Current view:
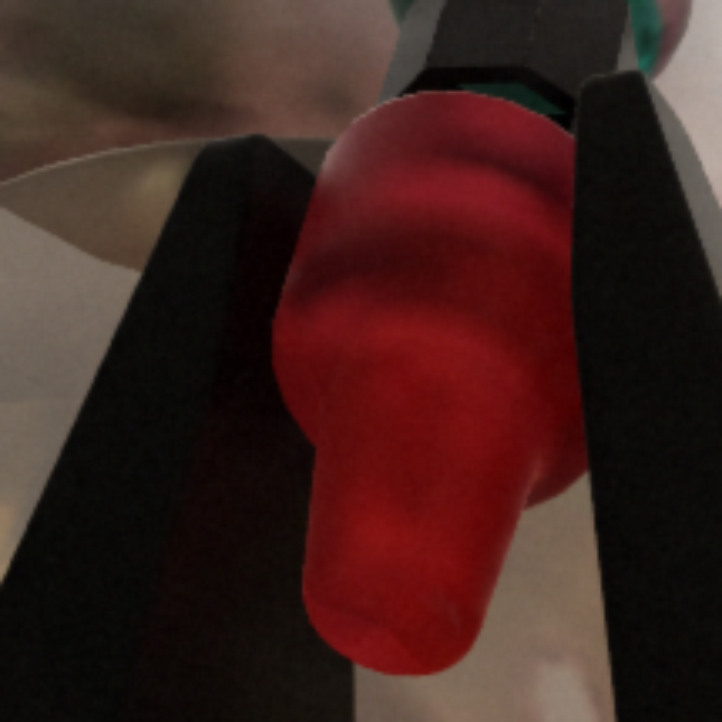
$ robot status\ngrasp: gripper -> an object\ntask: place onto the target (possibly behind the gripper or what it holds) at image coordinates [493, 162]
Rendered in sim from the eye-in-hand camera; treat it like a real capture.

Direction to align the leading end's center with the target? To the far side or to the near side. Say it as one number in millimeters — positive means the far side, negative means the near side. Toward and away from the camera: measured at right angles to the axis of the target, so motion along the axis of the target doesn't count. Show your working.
Leading end at [478, 219], target at [493, 162]
Gap along the axis ≈ 4.0 mm
Pushed straight on, it lands at [488, 179]
Its miss has a component of 17.9 px to the far side
Scale that way ≈ 11.29 px/mm
Offset = 17.9 / 11.29 = 1.6 mm
Final answer: -1.6
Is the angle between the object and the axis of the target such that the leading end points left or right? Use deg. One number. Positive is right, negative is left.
1
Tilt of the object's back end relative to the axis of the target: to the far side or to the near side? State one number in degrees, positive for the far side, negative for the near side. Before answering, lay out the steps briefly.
If it were straight, the object would be seen about 43° from end-on
It's seen about 40° from end-on
Its back end leans 43 - 40 = 3° to the near side, so its leading end points to the far side
Final answer: -3
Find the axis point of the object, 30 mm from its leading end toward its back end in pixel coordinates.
[378, 575]
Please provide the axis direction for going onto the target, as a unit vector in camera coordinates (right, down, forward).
[0.15, -0.60, 0.79]
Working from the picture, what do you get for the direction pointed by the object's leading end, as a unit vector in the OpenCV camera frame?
[0.16, -0.54, 0.82]
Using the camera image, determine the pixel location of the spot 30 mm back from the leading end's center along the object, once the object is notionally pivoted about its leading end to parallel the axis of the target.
[384, 600]
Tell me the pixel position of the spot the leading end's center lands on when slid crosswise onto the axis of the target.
[483, 202]
